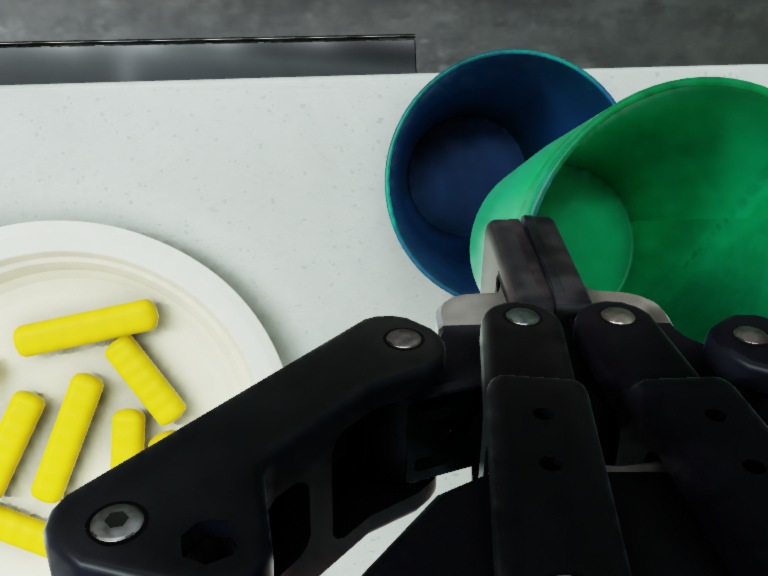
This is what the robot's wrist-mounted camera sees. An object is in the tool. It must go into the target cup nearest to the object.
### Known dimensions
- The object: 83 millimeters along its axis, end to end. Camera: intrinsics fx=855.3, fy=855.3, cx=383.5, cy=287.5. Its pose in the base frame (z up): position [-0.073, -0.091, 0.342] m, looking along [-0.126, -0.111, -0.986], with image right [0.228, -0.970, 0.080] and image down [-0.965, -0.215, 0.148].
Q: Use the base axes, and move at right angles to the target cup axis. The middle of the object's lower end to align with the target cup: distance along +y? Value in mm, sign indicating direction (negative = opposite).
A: 13.6

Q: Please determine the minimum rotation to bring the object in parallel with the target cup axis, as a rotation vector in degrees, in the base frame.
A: [-5, -3, 0]

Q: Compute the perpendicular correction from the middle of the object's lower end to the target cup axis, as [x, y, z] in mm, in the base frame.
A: [16.3, 13.6, 0.0]

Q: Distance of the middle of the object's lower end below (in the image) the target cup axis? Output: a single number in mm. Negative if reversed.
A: 19.0

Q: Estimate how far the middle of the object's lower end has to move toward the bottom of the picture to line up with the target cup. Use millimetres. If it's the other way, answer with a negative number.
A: -19.0

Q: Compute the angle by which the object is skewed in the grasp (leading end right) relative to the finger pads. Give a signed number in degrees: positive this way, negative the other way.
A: -9

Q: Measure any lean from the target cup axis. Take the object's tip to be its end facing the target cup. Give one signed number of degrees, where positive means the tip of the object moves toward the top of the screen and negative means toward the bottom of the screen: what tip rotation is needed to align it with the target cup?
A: 2

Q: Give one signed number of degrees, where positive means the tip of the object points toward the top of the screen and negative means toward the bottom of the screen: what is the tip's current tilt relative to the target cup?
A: -2

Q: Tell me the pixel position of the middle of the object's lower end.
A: (553, 247)

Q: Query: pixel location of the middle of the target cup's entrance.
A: (513, 181)

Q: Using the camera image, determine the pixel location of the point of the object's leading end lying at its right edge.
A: (634, 246)

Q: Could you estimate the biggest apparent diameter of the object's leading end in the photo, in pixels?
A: 175

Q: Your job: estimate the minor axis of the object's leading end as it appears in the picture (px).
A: 164

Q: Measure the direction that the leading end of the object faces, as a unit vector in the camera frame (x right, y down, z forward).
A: [-0.17, -0.12, 0.98]

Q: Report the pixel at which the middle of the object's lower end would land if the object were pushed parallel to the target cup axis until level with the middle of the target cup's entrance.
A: (542, 243)
